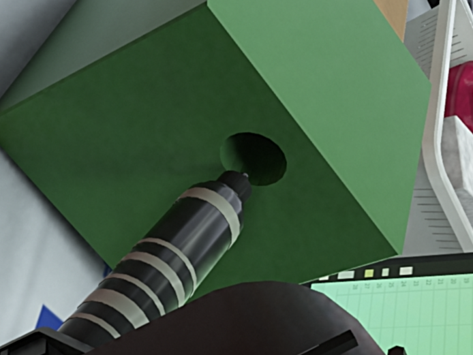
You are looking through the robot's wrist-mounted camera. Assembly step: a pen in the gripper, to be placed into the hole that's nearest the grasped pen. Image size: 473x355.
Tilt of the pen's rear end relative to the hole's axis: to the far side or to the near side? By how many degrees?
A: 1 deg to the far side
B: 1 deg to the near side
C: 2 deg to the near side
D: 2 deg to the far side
C

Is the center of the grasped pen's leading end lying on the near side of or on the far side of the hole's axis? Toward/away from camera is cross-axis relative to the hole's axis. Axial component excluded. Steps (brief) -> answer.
Leading end at (245, 174), hole at (253, 159)
Gap along the axis ≈ 1.9 mm
Pushed straight in, it lands at (247, 168)
Its miss has a component of 10.0 px to the far side
Scale that way ≈ 3.8 px/mm
Offset = 10.0 / 3.8 = 2.6 mm
Final answer: far side

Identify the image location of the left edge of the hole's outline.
(220, 146)

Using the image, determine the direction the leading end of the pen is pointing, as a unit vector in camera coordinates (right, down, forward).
[0.51, -0.44, 0.74]
